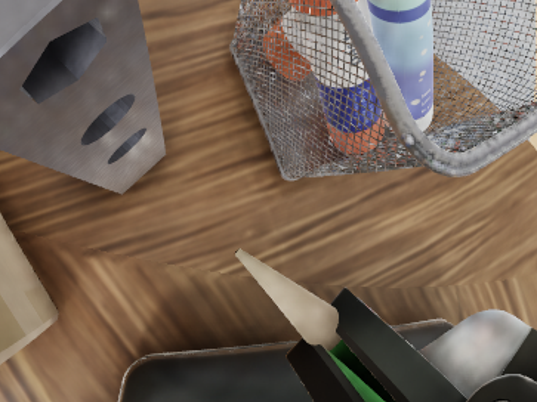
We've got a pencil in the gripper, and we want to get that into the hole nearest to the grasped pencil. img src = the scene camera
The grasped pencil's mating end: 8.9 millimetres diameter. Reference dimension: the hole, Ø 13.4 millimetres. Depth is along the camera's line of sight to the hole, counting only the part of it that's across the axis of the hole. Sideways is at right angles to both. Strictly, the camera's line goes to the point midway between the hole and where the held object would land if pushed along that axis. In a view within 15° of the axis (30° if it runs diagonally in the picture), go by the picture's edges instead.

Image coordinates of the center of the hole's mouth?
(108,120)

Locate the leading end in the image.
(236,251)

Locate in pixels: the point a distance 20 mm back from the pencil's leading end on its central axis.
(314,319)

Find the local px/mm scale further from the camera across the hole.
1.4

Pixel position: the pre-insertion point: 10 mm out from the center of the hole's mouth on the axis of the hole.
(145,159)

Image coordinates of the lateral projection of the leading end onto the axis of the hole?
(231,256)

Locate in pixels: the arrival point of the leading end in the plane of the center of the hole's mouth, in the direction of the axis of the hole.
(114,116)

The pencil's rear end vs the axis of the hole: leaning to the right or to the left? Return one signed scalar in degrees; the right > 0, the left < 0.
8

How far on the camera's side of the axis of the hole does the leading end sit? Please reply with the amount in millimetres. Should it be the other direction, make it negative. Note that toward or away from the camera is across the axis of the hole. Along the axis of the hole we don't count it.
-0.9
